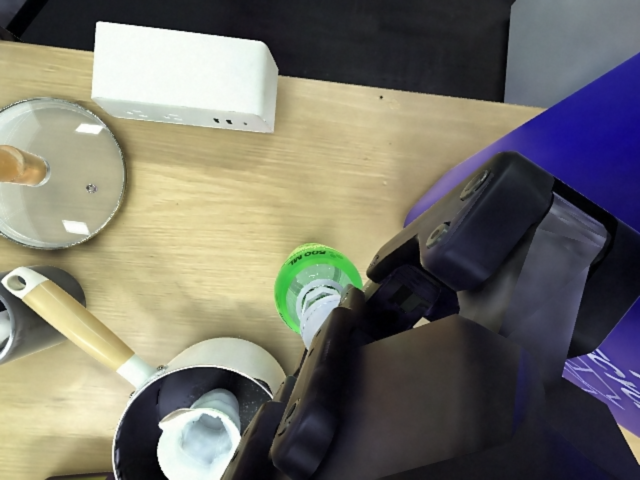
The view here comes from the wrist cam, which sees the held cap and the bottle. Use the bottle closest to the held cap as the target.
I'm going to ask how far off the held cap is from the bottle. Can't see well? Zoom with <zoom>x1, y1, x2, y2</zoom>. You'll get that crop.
<zoom>290, 250, 390, 350</zoom>
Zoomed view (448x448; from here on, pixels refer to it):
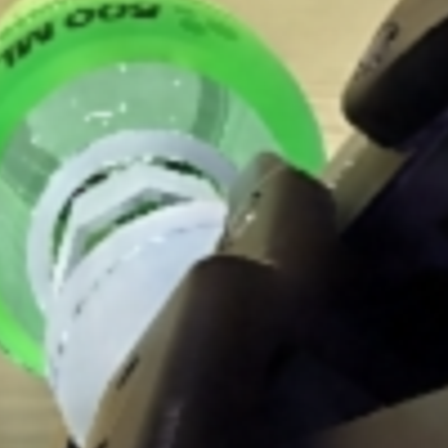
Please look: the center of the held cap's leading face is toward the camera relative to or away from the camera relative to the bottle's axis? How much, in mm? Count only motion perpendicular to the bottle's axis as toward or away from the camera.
1 mm away
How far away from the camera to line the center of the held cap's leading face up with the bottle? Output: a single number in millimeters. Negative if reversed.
-1
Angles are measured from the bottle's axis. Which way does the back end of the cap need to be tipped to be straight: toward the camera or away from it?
The back end needs to be tipped toward the camera.
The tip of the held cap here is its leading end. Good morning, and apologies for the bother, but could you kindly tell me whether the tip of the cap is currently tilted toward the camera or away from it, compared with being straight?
Toward
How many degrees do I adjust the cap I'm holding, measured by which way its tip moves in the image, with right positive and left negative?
12°
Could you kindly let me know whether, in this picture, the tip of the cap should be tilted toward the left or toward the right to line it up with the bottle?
The tip should be tilted toward the right.
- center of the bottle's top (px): (161, 293)
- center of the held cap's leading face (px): (171, 320)
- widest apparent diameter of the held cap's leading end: 274 px
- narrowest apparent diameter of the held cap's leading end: 203 px
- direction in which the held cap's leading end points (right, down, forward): [-0.37, -0.34, 0.86]
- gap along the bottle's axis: 9 mm
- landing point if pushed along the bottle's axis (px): (164, 298)
